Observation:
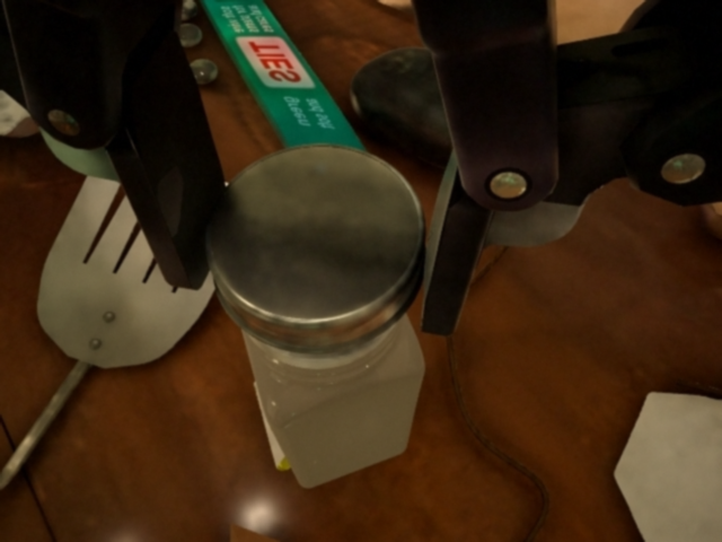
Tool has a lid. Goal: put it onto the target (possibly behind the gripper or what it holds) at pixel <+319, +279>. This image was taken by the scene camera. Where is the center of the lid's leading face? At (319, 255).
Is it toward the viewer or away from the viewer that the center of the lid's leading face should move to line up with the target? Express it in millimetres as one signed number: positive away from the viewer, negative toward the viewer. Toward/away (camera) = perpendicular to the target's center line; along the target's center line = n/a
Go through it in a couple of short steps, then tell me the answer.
Lower end at (319, 255), target at (319, 279)
Gap along the axis ≈ 10.3 mm
Pushed straight on, it lands at (322, 281)
Its miss has a component of 1.8 px toward the viewer
Scale that way ≈ 3.77 px/mm
Offset = 1.8 / 3.77 = 0.5 mm
Answer: 0.5
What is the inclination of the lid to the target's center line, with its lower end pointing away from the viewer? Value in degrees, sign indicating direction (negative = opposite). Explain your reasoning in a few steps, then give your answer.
Lower end at (319, 255)
10 mm back along its center line: (315, 228)
If it were straight, that would be at (316, 226)
The difference has a component of 1.5 px toward the viewer
At about 4.12 px/mm, that's 1.5 / 4.12 = 0.4 mm
Its top leans asin(0.4 / 10) = 2° that way, so its lower end points away from the viewer
Answer: 2
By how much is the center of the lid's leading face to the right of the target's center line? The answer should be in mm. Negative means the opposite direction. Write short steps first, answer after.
Lower end at (319, 255), target at (319, 279)
Gap along the axis ≈ 10.3 mm
Pushed straight on, it lands at (322, 281)
Its miss has a component of 2.4 px to the right
Scale that way ≈ 4.44 px/mm
Offset = 2.4 / 4.44 = 0.5 mm
Answer: 0.5
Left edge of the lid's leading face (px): (212, 268)
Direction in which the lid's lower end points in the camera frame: [0.02, 0.50, 0.86]
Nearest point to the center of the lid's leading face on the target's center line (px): (317, 253)
